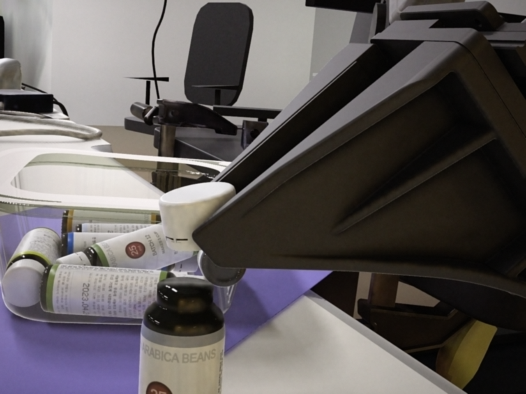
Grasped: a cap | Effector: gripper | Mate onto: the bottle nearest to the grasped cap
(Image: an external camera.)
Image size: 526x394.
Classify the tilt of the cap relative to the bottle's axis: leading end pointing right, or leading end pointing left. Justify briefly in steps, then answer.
Leading end at [204, 238]
10 mm back along its center line: [198, 204]
If it were straight, that would be at [206, 203]
The difference has a component of 8.3 px left
At about 3.65 px/mm, that's 8.3 / 3.65 = 2.3 mm
Its upper end leans asin(2.3 / 10) = 13° that way, so its leading end points right
Answer: right
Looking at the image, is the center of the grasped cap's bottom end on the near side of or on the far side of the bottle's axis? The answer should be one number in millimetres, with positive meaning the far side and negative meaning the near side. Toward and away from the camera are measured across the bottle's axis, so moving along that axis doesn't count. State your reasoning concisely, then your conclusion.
Leading end at [204, 238], bottle at [185, 285]
Gap along the axis ≈ 14.6 mm
Pushed straight on, it lands at [201, 288]
Its miss has a component of 2.4 px to the near side
Scale that way ≈ 1.11 px/mm
Offset = 2.4 / 1.11 = 2.2 mm
Answer: -2.2
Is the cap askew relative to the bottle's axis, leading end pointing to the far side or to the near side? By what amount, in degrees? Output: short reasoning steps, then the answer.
Leading end at [204, 238]
10 mm back along its center line: [198, 204]
If it were straight, that would be at [206, 203]
The difference has a component of 0.4 px to the near side
At about 0.74 px/mm, that's 0.4 / 0.74 = 0.5 mm
Its upper end leans asin(0.5 / 10) = 3° that way, so its leading end points to the far side
Answer: far side, 3 deg
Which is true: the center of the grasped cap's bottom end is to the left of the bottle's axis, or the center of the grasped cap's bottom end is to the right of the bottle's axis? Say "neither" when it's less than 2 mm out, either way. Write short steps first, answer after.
Leading end at [204, 238], bottle at [185, 285]
Gap along the axis ≈ 14.6 mm
Pushed straight on, it lands at [201, 288]
Its miss has a component of 16.2 px right
Scale that way ≈ 3.55 px/mm
Offset = 16.2 / 3.55 = 4.6 mm
Answer: right
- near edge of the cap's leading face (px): [204, 250]
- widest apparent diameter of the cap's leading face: 76 px
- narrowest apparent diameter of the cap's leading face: 22 px
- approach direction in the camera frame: [-0.07, 0.98, 0.19]
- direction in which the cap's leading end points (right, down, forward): [0.15, 0.96, 0.25]
